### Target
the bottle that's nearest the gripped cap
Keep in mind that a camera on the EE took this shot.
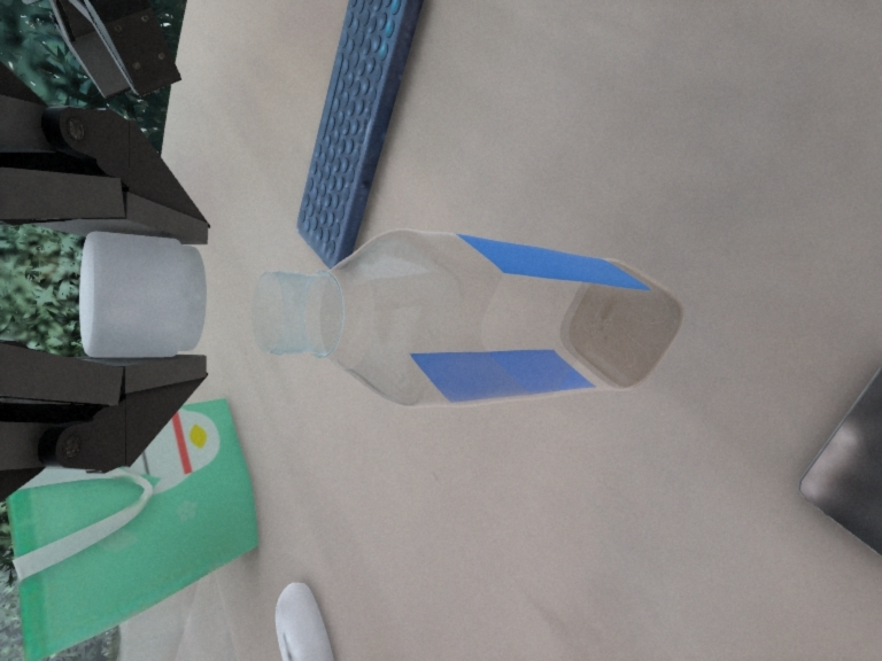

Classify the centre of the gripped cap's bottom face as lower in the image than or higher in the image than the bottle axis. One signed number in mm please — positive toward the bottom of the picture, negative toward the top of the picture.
-3.3
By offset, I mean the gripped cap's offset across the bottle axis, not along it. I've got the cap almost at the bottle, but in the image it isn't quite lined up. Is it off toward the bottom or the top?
top
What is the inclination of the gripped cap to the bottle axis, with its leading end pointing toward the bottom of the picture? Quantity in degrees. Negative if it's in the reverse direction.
0
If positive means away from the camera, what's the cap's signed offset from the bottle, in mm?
-2.0 mm
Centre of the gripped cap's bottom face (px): (191, 298)
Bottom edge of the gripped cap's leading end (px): (190, 350)
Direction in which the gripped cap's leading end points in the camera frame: [0.77, 0.01, 0.64]
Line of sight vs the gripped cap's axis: 76°
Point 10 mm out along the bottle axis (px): (240, 311)
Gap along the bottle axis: 24.4 mm
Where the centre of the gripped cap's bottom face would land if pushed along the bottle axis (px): (276, 302)
